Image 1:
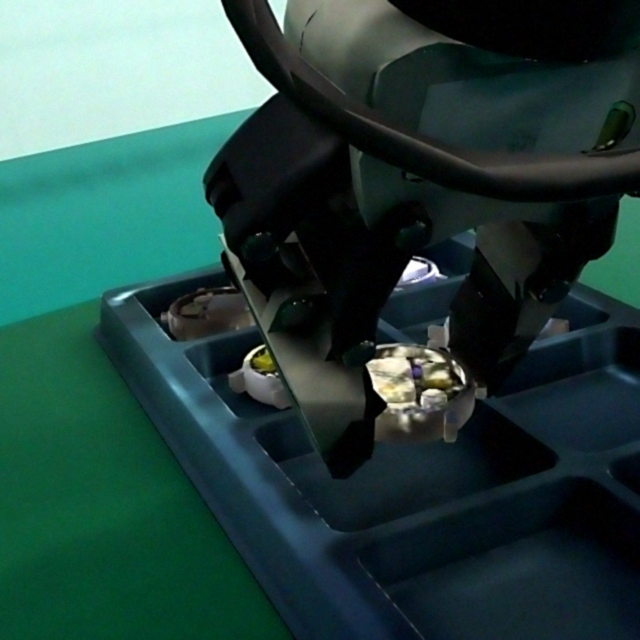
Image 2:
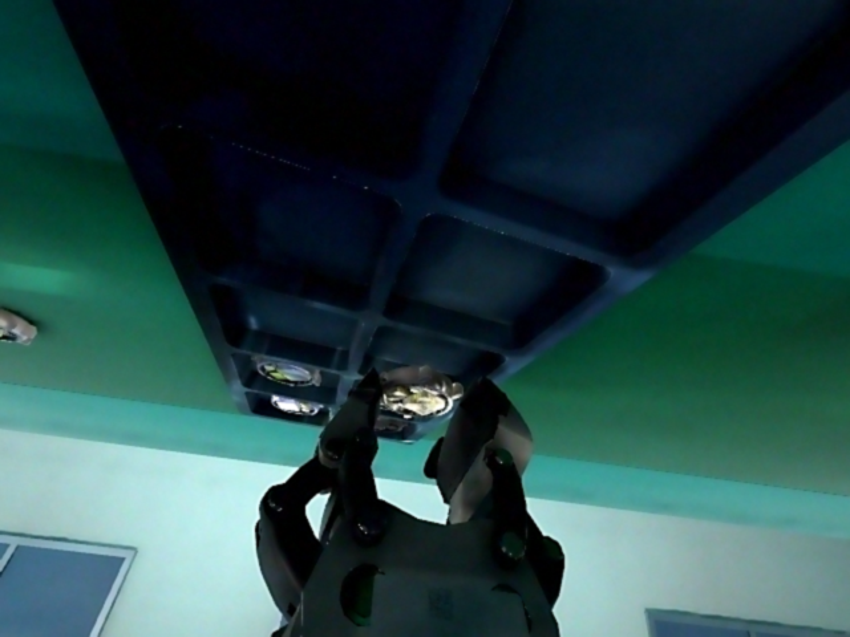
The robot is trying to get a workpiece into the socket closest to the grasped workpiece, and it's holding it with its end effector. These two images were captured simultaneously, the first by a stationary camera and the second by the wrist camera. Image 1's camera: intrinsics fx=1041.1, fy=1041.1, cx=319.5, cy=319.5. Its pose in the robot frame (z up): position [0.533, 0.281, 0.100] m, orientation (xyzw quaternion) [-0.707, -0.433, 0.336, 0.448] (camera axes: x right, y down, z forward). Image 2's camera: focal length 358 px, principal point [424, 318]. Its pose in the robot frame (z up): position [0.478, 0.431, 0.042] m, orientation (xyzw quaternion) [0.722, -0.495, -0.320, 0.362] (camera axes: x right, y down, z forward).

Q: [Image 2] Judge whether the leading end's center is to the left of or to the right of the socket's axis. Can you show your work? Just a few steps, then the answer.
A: Leading end at [417, 384], socket at [425, 366]
Gap along the axis ≈ 9.7 mm
Pushed straight in, it lands at [420, 366]
Its miss has a component of 5.2 px to the left
Scale that way ≈ 1.94 px/mm
Offset = 5.2 / 1.94 = 2.7 mm
Final answer: Left
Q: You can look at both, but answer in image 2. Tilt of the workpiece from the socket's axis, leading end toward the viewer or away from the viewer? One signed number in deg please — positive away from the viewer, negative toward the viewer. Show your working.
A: Leading end at [417, 384]
10 mm back along its center line: [415, 402]
If it were straight, that would be at [415, 403]
The difference has a component of 0.8 px toward the viewer
At about 0.68 px/mm, that's 0.8 / 0.68 = 1.2 mm
Its back end leans asin(1.2 / 10) = 7° that way, so its leading end points away from the viewer
Final answer: +7
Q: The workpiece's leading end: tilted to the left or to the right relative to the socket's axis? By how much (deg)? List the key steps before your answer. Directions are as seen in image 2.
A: Leading end at [417, 384]
10 mm back along its center line: [415, 402]
If it were straight, that would be at [415, 403]
The difference has a component of 0.1 px to the right
At about 2.06 px/mm, that's 0.1 / 2.06 = 0.0 mm
Its back end leans asin(0.0 / 10) = 0° that way
Final answer: 0 deg
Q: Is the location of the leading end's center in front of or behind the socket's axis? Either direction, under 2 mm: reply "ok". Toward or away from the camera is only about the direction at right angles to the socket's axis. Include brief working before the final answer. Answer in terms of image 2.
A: Image 2: leading end at [417, 384], socket at [425, 366]
Image 1: leading end at [402, 408], socket at [398, 444]
Let g be the gap along the axis, d the offset away from image 2's camera, and s the offset to the right in image 2
s ≈ -2.7 mm
In image 2 it looks 9.0 mm out along the axis: 0.91 g + 0.42 d = 9.0
In image 1 it looks 1.8 mm across the axis (right is positive): -0.65 d - 0.76 s = 1.8
Solving: g = 9.7 mm, d = 0.4 mm
Final answer: ok
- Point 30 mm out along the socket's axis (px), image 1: [391, 340]
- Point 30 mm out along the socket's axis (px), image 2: [418, 424]
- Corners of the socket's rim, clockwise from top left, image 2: [377, 323], [510, 356], [459, 397], [356, 374]
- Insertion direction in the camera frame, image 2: [0.10, -0.84, 0.53]
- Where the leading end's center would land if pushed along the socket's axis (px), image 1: [404, 440]
